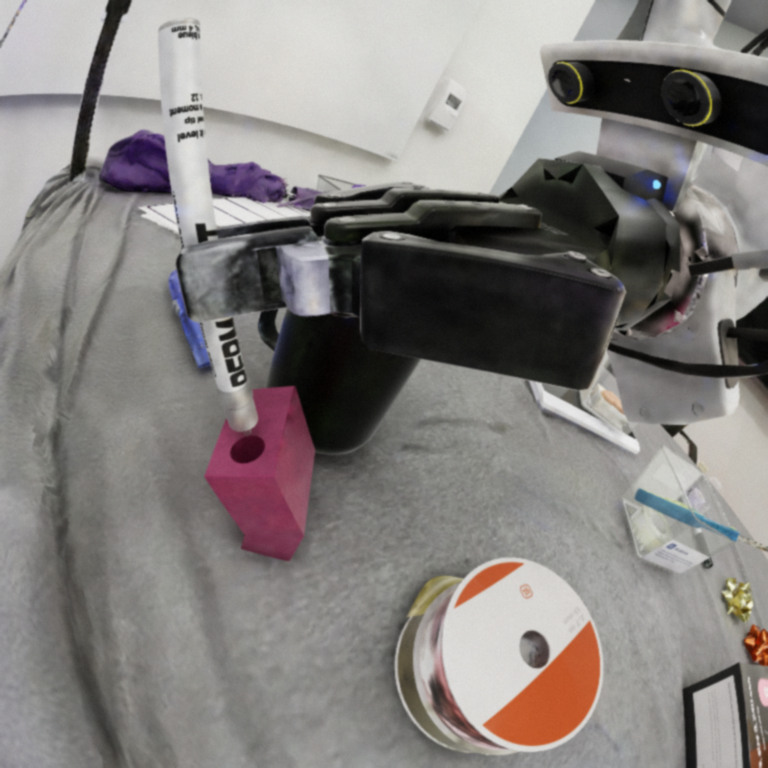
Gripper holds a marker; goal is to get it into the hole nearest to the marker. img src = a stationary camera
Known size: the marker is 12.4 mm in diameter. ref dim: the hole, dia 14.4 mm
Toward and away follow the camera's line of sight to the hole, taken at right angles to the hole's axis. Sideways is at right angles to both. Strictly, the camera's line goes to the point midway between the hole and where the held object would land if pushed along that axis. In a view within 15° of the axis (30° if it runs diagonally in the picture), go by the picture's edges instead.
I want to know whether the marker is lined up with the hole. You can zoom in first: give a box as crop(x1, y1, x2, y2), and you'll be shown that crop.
crop(130, 320, 310, 500)
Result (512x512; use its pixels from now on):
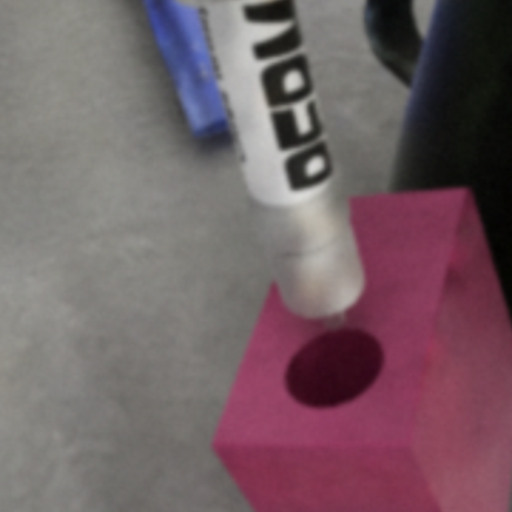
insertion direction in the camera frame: [0.08, 0.78, 0.62]
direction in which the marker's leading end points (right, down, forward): [-0.01, 0.78, 0.62]
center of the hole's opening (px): [333, 367]
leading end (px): [336, 327]
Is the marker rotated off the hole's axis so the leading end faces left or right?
left
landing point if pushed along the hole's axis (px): [341, 338]
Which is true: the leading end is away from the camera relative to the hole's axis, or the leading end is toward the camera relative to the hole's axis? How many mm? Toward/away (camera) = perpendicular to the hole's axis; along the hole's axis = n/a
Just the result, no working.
5 mm away
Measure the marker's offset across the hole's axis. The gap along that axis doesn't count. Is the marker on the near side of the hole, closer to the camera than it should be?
No
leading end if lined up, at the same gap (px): [328, 355]
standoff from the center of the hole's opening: 2 mm
